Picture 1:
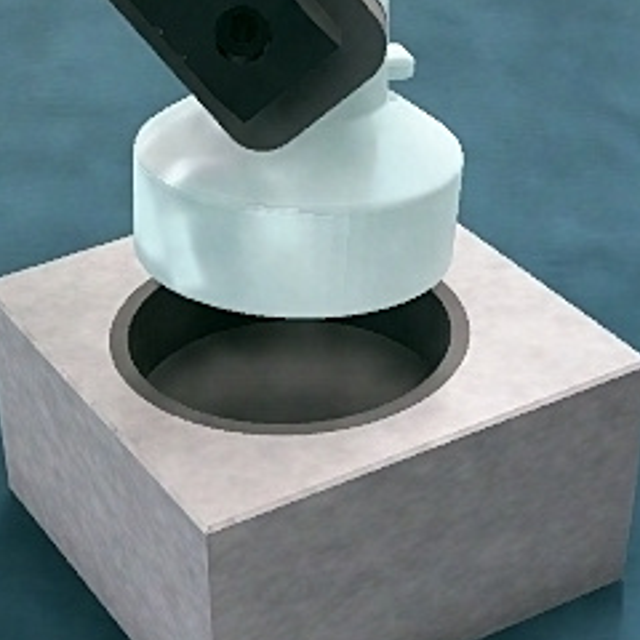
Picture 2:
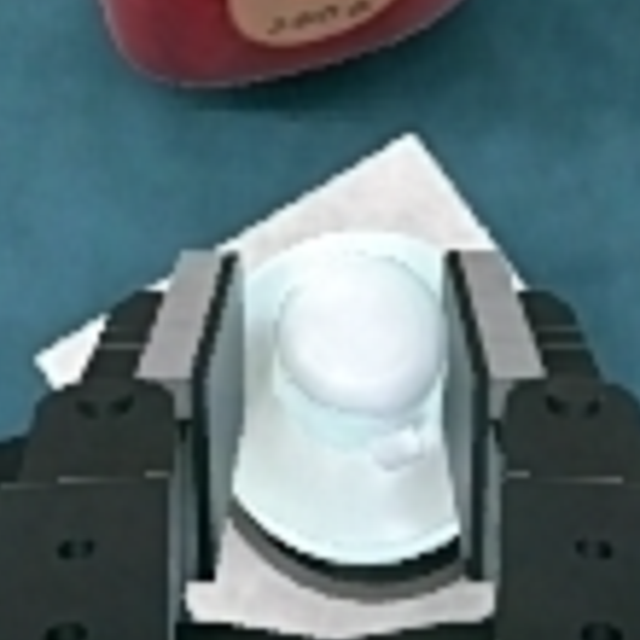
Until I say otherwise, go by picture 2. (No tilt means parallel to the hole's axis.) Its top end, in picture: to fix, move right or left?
right
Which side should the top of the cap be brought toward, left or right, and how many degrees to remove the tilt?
Right, 6°
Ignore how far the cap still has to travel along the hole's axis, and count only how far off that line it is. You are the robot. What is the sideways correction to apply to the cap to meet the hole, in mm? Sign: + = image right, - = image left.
+2.3 mm
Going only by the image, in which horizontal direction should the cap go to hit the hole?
Rightward
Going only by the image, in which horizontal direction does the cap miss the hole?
Leftward
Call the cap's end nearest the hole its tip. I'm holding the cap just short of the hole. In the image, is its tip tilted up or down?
Down
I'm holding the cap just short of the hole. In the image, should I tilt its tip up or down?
Up
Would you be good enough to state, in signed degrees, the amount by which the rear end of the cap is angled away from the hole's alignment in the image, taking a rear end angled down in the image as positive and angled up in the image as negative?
-3°
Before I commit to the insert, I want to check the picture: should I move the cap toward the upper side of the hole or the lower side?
Move it toward the lower side in the picture.
